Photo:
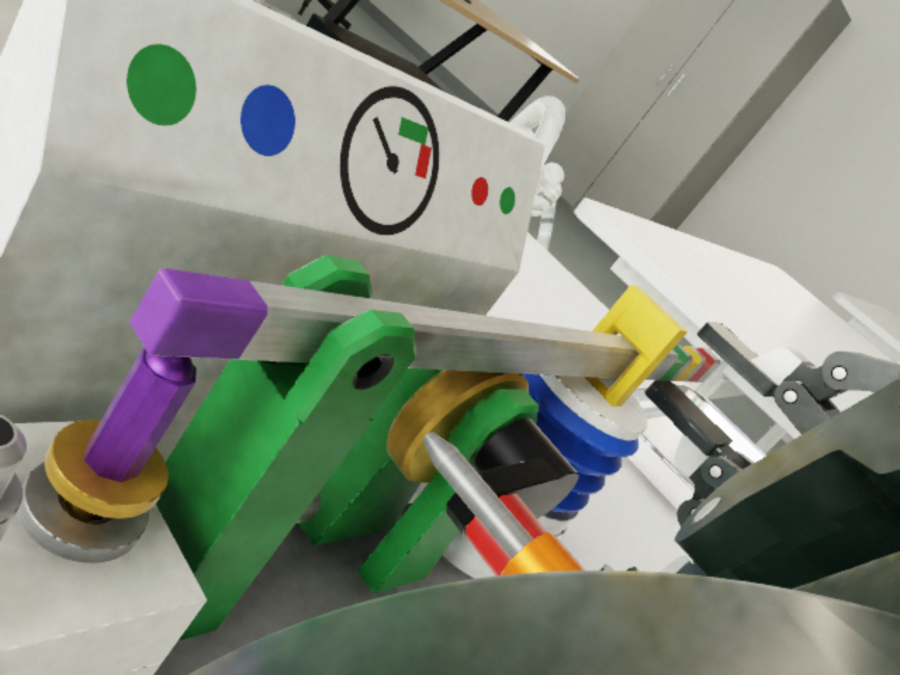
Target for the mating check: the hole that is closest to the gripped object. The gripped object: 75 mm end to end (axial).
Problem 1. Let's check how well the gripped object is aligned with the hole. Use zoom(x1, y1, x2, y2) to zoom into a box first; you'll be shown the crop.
zoom(310, 360, 570, 620)
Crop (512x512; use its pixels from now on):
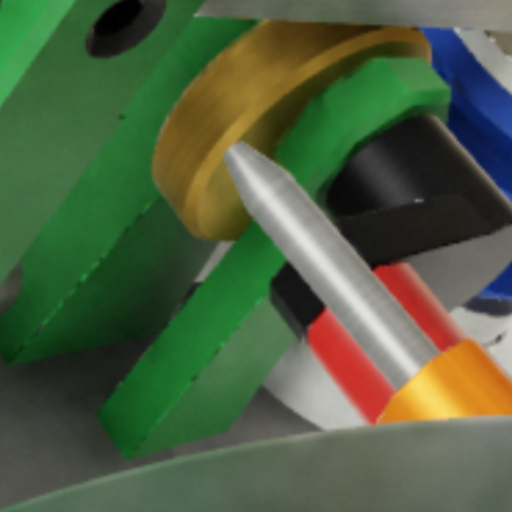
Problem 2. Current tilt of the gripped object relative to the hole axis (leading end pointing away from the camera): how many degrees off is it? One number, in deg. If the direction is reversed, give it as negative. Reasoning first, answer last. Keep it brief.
If it were straight, the gripped object would be seen about 66° from end-on
It's seen about 67° from end-on
Its back end leans 67 - 66 = 1° further from the camera, so its leading end points nearer to the camera
So: -1
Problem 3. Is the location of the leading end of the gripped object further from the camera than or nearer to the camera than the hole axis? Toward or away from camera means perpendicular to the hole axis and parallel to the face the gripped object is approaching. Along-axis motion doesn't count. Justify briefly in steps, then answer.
Leading end at (233, 150), hole at (126, 23)
Gap along the axis ≈ 16.4 mm
Pushed straight in, it lands at (154, 46)
Its miss has a component of 35.1 px further from the camera
Scale that way ≈ 4.32 px/mm
Offset = 35.1 / 4.32 = 8.1 mm
So: Further
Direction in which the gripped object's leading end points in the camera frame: [-0.60, -0.66, 0.45]
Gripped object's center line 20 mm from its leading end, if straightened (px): (340, 289)
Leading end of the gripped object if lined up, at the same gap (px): (207, 130)
